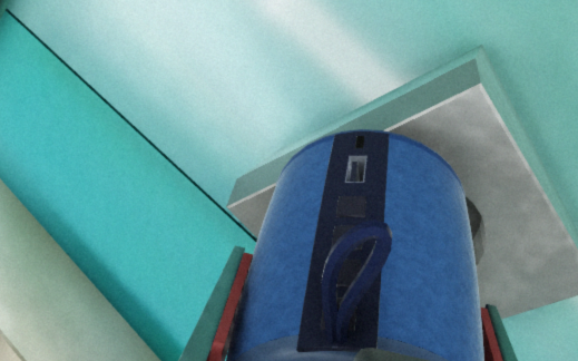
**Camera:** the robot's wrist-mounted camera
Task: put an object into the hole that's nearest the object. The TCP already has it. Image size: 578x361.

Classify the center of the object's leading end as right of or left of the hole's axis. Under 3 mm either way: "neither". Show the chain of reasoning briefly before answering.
Leading end at [369, 202], hole at [396, 240]
Gap along the axis ≈ 8.0 mm
Pushed straight in, it lands at [370, 189]
Its miss has a component of 28.4 px left
Scale that way ≈ 2.38 px/mm
Offset = 28.4 / 2.38 = 11.9 mm
Final answer: left
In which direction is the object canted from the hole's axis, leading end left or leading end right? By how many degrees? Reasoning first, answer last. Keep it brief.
Leading end at [369, 202]
50 mm back along its center line: [360, 310]
If it were straight, that would be at [361, 305]
The difference has a component of 1.3 px left
At about 3.08 px/mm, that's 1.3 / 3.08 = 0.4 mm
Its tail end leans asin(0.4 / 50) = 0° that way
Final answer: 0°
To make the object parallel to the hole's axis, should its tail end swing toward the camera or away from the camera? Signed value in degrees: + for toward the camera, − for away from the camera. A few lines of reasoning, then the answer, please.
If it were straight, the object would be seen about 42° from end-on
It's seen about 45° from end-on
Its tail end leans 45 - 42 = 3° away from the camera, so its leading end points toward the camera
Final answer: 3
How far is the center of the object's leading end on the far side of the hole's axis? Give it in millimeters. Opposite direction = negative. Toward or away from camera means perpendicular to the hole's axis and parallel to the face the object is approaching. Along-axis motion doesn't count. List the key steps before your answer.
Leading end at [369, 202], hole at [396, 240]
Gap along the axis ≈ 8.0 mm
Pushed straight in, it lands at [370, 189]
Its miss has a component of 49.8 px toward the camera
Scale that way ≈ 1.76 px/mm
Offset = 49.8 / 1.76 = 28.3 mm
Final answer: -28.3
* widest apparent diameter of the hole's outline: 176 px
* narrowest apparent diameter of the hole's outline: 127 px
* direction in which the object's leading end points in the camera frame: [0.08, -0.63, 0.77]
